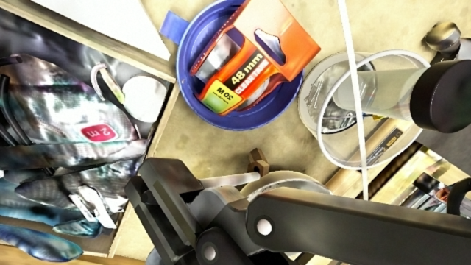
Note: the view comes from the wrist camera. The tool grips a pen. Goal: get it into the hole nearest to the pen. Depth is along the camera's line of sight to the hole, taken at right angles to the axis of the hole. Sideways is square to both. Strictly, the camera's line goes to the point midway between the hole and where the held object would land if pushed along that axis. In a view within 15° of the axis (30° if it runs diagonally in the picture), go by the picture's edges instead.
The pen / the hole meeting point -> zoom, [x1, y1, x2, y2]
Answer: [220, 130, 320, 230]
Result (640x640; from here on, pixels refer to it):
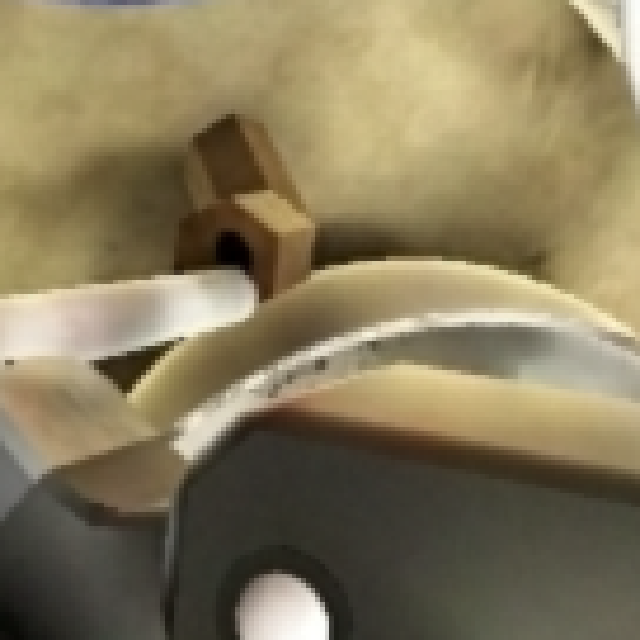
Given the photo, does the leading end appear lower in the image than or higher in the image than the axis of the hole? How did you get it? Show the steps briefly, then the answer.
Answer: Leading end at x=232, y=295, hole at x=224, y=258
Gap along the axis ≈ 0.8 mm
Pushed straight in, it lands at x=233, y=294
Its miss has a component of 36.8 px toward the bottom of the picture
Scale that way ≈ 6.4 px/mm
Offset = 36.8 / 6.4 = 5.7 mm
=> Lower
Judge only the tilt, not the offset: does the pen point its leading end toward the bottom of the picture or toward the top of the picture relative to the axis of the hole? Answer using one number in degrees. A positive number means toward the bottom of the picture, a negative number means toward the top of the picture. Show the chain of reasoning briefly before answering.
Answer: Leading end at x=232, y=295
50 mm back along its center line: x=118, y=318
If it were straight, that would be at x=122, y=344
The difference has a component of 26.1 px toward the top of the picture
At about 8.32 px/mm, that's 26.1 / 8.32 = 3.1 mm
Its rear end leans asin(3.1 / 50) = 4° that way, so its leading end points toward the bottom of the picture
=> 4
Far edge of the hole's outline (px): x=199, y=268
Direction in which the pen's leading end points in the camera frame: [0.38, 0.14, 0.91]
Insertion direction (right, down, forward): [0.37, 0.08, 0.93]
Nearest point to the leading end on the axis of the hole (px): x=223, y=259
